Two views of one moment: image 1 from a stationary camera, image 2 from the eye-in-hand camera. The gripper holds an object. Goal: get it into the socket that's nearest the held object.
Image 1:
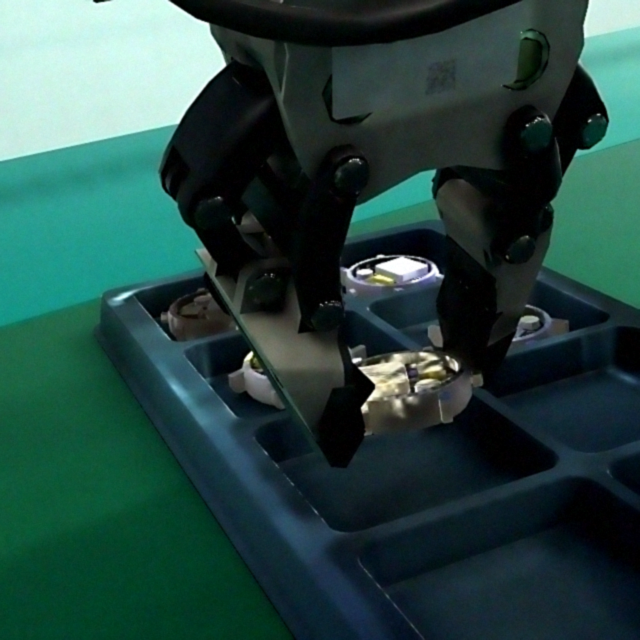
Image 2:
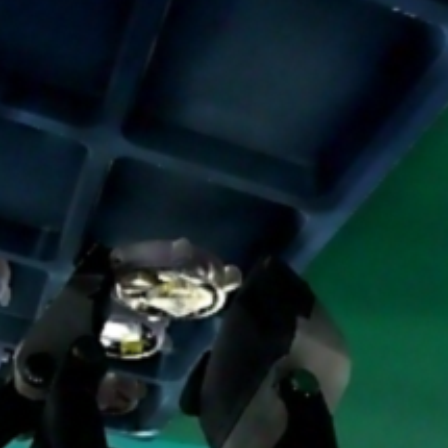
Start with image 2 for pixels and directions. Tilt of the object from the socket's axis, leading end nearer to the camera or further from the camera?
Nearer
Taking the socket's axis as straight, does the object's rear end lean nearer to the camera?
No
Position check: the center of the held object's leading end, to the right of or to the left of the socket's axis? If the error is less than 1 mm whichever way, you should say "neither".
Left
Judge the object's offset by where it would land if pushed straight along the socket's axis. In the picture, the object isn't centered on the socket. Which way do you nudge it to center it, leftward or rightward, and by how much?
Rightward, 2.7 mm
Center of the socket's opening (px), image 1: (398,444)
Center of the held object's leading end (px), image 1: (402,408)
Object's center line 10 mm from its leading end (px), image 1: (396,372)
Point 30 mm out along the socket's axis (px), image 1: (391,340)
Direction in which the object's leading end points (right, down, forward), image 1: [0.17, 0.95, 0.28]
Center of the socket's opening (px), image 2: (181,243)
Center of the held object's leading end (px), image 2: (170,267)
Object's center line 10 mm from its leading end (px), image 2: (166,296)
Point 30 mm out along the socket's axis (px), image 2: (172,324)
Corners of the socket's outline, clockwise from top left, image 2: (112,152), (311,213), (232,313), (70,269)
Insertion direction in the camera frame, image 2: [0.09, -0.69, 0.72]
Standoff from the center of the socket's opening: 9.7 mm
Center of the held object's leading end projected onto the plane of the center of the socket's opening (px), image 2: (173,243)
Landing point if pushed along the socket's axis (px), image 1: (404,440)
